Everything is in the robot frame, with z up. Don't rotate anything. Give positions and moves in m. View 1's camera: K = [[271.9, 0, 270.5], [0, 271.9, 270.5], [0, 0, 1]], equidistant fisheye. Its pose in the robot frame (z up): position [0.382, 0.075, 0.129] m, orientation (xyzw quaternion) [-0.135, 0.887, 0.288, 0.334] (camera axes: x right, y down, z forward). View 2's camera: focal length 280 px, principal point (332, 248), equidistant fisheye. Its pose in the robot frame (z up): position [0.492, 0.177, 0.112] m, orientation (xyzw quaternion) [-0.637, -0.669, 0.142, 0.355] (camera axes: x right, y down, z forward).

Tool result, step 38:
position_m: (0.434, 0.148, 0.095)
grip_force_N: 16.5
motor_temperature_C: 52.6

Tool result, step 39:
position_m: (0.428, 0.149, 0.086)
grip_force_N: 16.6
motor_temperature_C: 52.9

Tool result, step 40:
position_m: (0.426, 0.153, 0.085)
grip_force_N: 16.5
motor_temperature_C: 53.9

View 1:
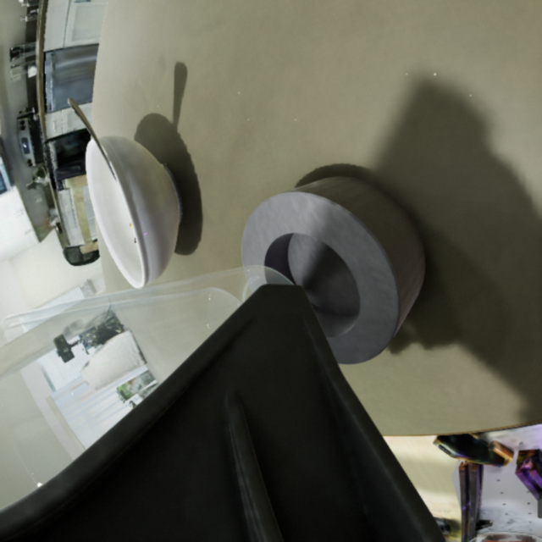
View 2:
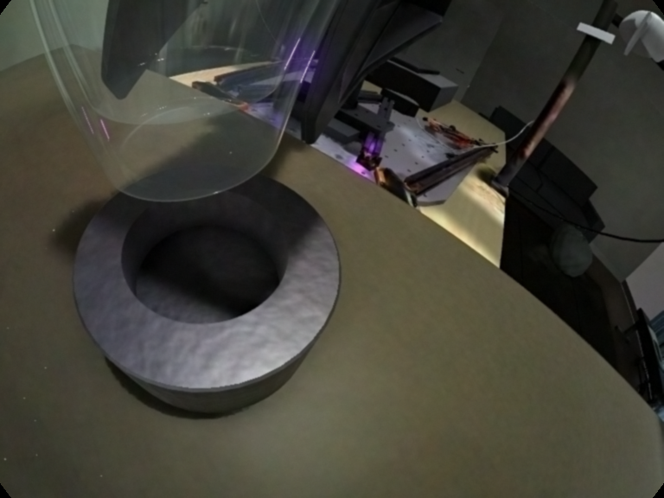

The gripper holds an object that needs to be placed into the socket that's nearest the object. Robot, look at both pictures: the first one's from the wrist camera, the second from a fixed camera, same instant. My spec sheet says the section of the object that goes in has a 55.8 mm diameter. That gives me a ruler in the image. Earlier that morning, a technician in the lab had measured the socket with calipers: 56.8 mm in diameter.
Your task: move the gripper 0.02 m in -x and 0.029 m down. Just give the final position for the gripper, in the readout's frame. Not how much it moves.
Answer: (0.406, 0.153, 0.056)

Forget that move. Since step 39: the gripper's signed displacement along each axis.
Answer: (-0.002, 0.004, -0.001)

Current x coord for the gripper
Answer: 0.426

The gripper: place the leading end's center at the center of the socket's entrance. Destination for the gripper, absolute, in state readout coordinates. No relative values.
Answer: (0.434, 0.159, 0.053)
